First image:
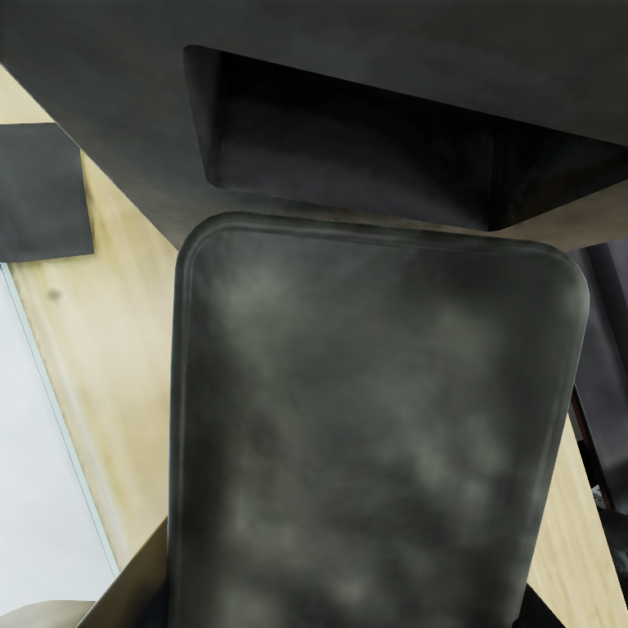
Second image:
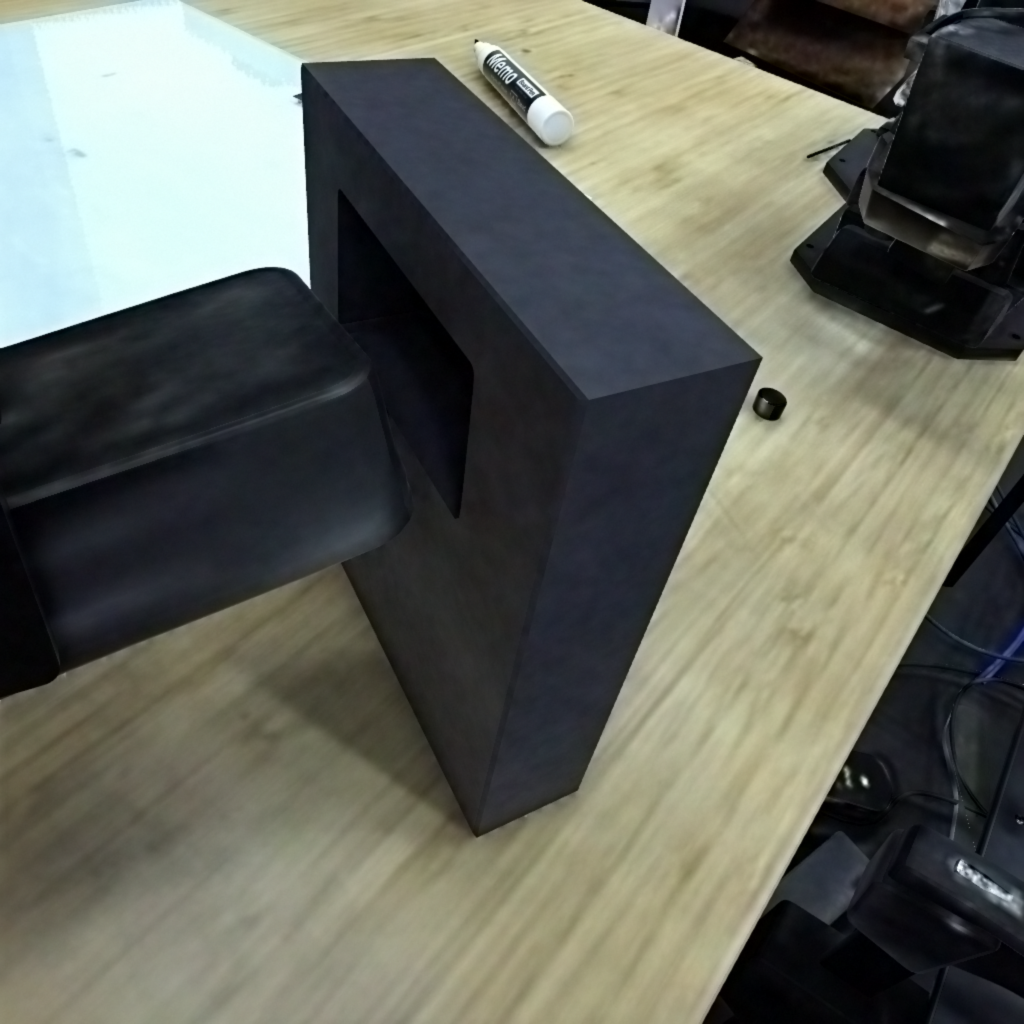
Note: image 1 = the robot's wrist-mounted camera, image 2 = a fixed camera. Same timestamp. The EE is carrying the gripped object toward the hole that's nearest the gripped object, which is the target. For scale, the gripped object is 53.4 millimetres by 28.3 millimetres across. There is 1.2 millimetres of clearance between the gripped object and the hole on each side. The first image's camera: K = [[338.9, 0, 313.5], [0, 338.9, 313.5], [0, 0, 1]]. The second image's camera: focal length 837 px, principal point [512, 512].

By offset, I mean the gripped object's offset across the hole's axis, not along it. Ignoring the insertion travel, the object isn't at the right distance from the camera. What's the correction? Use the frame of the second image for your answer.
Bring it closer to the camera.
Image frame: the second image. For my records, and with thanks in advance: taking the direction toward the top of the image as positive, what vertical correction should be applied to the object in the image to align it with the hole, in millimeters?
+4.4 mm
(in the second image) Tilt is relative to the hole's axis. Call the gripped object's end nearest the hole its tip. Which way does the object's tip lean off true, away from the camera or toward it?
Toward
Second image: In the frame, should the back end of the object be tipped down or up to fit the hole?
up
